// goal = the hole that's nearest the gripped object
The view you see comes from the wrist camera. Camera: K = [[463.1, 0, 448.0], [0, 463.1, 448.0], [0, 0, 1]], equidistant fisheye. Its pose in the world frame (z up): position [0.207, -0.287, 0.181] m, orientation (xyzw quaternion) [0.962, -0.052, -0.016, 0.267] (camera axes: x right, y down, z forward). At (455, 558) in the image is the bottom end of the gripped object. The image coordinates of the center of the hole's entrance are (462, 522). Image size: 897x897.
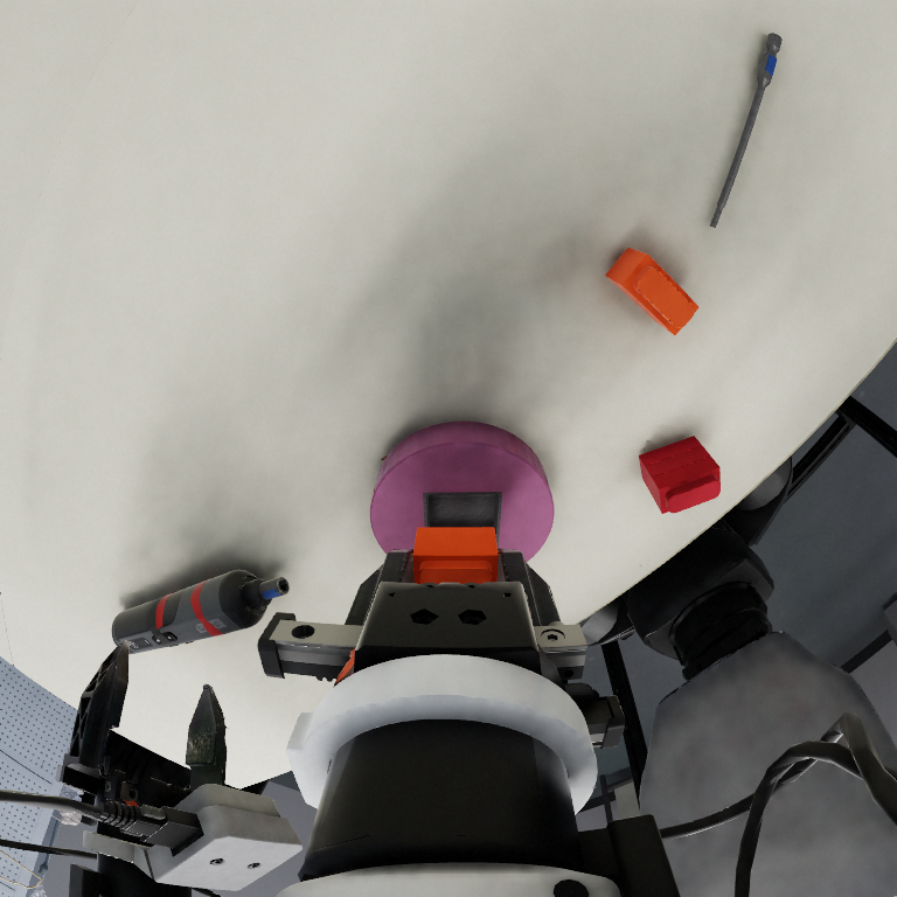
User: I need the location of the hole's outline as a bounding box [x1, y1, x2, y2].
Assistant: [426, 494, 499, 548]
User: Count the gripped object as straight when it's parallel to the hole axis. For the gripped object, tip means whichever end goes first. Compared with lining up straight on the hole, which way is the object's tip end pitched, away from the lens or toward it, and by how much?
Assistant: Away from the lens, 10°
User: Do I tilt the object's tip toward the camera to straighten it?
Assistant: Yes.
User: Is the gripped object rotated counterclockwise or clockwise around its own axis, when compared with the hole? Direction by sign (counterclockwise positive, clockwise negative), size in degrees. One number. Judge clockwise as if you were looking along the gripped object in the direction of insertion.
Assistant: 0
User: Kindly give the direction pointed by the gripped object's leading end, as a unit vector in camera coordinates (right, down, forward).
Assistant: [0.01, -0.36, 0.93]
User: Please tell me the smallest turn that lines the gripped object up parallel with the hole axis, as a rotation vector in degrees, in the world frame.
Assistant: [10, -1, 0]
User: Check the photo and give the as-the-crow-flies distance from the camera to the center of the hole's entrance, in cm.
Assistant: 21.3 cm
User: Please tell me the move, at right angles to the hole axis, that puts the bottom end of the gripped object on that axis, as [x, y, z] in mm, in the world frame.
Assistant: [3.2, -0.8, 0.0]
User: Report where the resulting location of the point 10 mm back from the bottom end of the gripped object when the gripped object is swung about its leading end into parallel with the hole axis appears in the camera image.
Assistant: (455, 576)
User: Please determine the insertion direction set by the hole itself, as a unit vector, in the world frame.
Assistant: [0.00, 0.00, -1.00]
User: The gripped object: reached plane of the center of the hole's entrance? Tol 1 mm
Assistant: no
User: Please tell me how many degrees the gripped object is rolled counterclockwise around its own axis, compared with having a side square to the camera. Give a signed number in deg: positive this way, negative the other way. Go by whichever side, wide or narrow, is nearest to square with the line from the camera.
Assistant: 0
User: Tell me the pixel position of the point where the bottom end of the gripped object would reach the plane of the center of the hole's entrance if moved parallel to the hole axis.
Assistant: (455, 521)
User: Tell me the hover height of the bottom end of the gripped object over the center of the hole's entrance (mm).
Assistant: 24
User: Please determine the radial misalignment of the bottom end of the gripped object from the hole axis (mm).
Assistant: 3
